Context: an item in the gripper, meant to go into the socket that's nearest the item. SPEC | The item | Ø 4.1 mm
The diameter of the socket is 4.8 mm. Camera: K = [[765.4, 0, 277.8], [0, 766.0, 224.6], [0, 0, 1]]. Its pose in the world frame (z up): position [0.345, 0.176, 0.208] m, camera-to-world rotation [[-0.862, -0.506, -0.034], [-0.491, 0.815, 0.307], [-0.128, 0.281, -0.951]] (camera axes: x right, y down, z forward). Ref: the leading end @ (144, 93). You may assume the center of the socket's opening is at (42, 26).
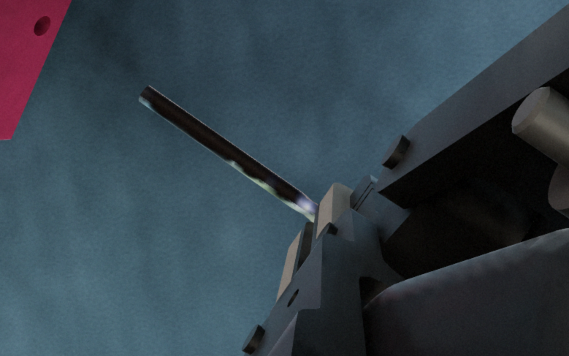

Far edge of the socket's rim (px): (47, 29)
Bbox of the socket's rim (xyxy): [33, 16, 50, 35]
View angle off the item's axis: 74°
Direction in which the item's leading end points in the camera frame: [-0.82, -0.57, 0.04]
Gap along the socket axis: 0.0276 m
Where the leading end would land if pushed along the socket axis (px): (51, 28)
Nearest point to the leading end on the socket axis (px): (136, 92)

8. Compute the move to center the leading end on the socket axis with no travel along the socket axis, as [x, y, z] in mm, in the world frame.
[1.0, -0.2, 3.3]

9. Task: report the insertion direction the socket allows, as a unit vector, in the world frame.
[0.96, 0.00, -0.28]

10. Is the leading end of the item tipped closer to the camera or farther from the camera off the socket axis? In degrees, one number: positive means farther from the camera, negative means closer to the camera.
-11

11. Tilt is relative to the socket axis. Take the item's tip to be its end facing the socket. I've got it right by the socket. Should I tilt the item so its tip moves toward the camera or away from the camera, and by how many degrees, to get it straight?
Tip away from the camera, 11°

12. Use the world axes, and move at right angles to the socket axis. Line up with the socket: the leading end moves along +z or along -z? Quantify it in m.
0.0033 m +z

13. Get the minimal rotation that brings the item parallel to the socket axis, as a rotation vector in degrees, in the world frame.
[1, 11, 3]

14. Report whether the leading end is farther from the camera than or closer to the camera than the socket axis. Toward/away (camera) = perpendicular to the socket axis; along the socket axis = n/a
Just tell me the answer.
Farther
